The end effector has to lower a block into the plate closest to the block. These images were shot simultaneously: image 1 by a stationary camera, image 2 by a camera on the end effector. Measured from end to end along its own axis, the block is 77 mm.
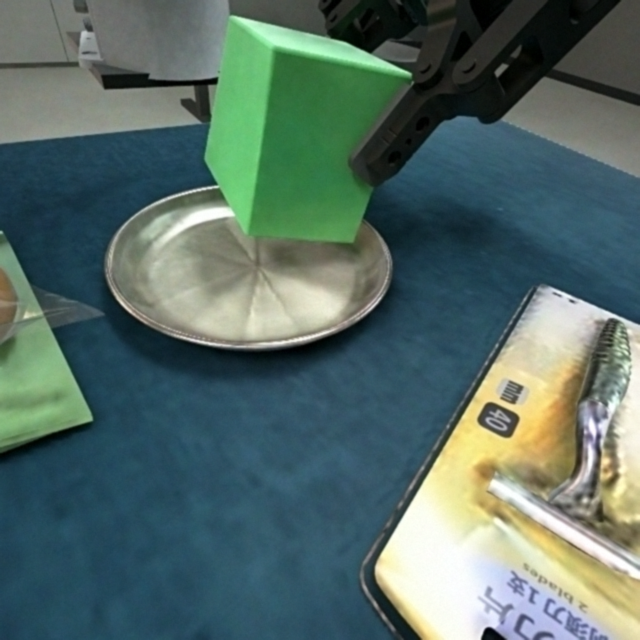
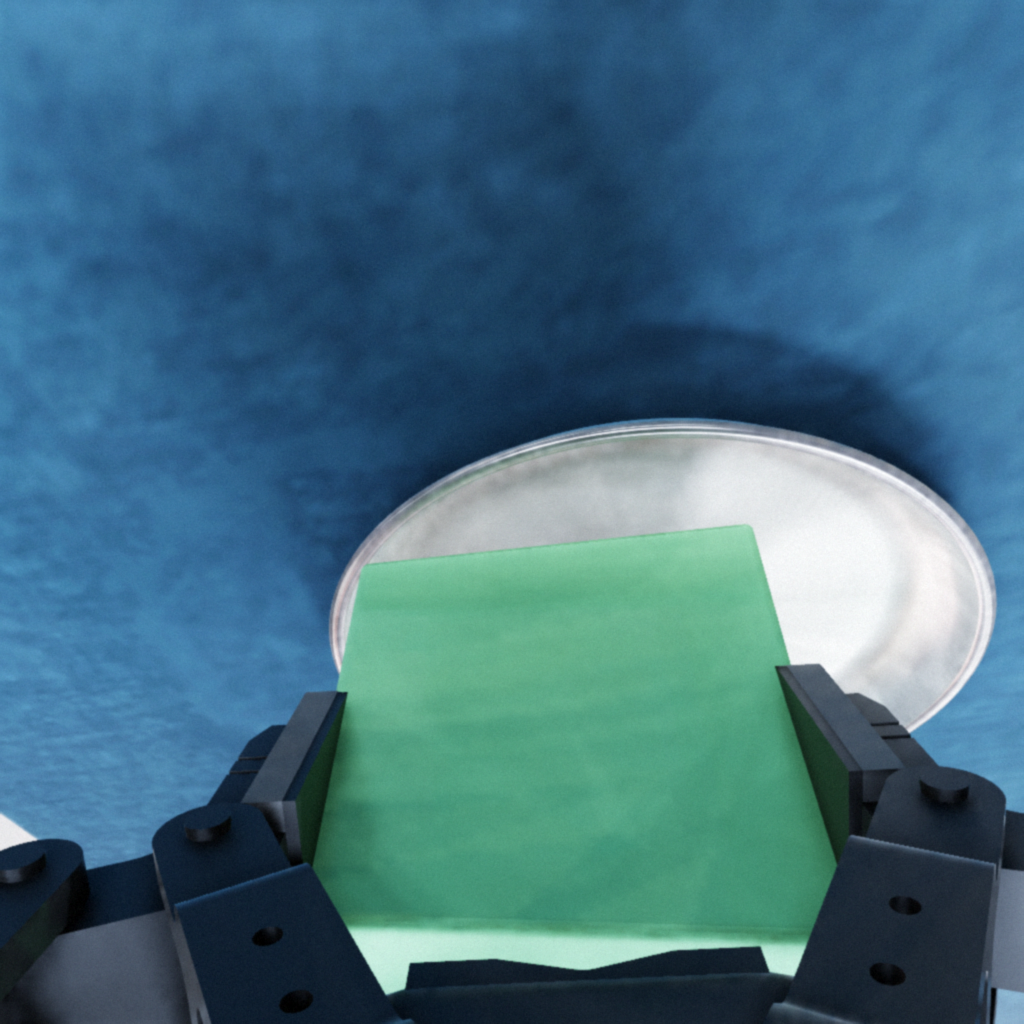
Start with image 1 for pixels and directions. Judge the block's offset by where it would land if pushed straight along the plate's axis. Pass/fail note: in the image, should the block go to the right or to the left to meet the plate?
To the left
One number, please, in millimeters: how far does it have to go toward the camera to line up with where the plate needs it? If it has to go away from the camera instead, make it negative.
+23.4 mm
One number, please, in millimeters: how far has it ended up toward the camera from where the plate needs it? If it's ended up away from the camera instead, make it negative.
-23.4 mm
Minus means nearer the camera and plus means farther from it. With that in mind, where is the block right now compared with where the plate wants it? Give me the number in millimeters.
+23.4 mm
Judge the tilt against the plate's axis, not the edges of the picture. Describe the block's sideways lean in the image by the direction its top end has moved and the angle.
Right, 14.9°
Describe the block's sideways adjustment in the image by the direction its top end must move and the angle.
Left, 14.9°
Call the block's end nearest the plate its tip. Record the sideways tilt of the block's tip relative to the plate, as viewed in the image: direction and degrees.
Left, 14.9°
